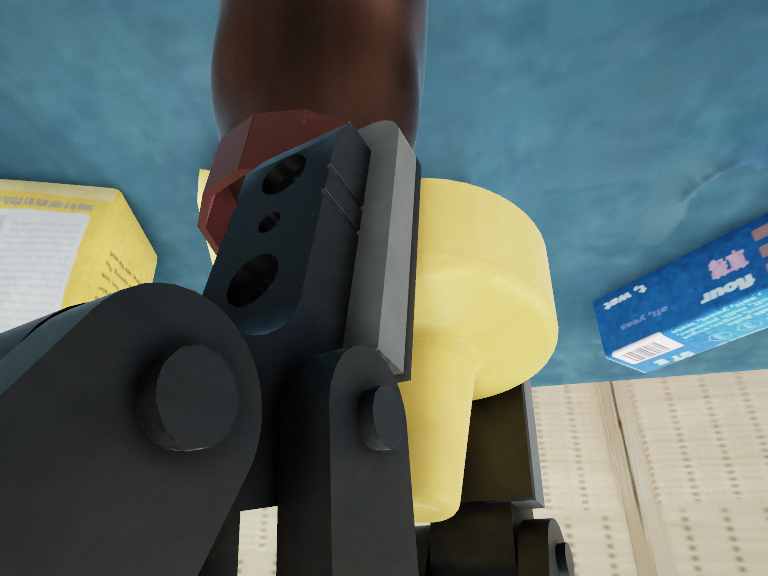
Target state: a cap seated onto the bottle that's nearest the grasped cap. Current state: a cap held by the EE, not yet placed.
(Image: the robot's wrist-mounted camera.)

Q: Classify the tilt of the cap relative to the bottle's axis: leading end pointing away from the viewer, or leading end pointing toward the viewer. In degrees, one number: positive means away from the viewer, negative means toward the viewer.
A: +3
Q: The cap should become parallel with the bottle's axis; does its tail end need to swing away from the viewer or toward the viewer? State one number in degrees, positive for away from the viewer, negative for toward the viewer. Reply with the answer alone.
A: +3
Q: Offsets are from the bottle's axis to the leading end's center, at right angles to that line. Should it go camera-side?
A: No.
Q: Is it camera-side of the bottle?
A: Yes.
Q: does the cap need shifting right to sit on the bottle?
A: no
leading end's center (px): [422, 268]
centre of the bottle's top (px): [296, 237]
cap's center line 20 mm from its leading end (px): [419, 372]
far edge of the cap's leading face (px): [406, 331]
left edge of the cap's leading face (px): [304, 254]
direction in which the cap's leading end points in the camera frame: [0.07, -0.79, 0.60]
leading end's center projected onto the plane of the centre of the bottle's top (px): [423, 238]
